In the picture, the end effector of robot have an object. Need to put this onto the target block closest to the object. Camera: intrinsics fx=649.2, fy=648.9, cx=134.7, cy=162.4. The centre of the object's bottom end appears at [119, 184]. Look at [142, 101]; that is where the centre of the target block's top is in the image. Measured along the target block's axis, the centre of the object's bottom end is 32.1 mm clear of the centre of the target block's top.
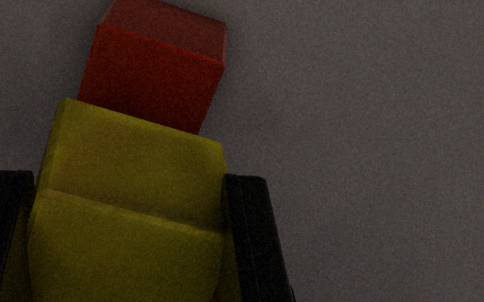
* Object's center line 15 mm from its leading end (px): [117, 236]
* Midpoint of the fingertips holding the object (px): [126, 221]
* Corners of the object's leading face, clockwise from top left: [61, 93], [226, 141], [169, 261], [22, 224]
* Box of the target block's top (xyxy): [66, 20, 227, 173]
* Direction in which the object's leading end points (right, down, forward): [0.01, -0.55, 0.83]
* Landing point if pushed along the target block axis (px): [143, 110]
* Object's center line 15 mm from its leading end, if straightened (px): [104, 232]
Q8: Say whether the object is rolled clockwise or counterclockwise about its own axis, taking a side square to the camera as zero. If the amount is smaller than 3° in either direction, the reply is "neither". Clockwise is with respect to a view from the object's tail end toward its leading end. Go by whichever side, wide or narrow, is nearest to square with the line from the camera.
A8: Clockwise
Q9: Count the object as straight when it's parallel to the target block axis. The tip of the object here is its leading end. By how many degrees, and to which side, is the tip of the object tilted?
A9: 8° to the left
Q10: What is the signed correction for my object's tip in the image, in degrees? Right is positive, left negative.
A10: 8°
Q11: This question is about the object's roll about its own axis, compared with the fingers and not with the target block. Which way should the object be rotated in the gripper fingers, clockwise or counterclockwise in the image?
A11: Counterclockwise
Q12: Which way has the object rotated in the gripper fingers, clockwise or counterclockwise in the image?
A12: Clockwise
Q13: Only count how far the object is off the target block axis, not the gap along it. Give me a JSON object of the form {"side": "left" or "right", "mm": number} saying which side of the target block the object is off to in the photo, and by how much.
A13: {"side": "right", "mm": 0.7}
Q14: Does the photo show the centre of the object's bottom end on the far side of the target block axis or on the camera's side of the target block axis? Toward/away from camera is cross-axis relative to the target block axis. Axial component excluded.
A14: Far side
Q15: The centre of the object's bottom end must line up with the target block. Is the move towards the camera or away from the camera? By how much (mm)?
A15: 2.1 mm towards
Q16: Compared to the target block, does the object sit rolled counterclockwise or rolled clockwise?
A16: Clockwise
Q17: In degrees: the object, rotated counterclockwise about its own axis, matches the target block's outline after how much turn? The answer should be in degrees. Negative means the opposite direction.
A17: 2
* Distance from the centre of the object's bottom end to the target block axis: 2.2 mm
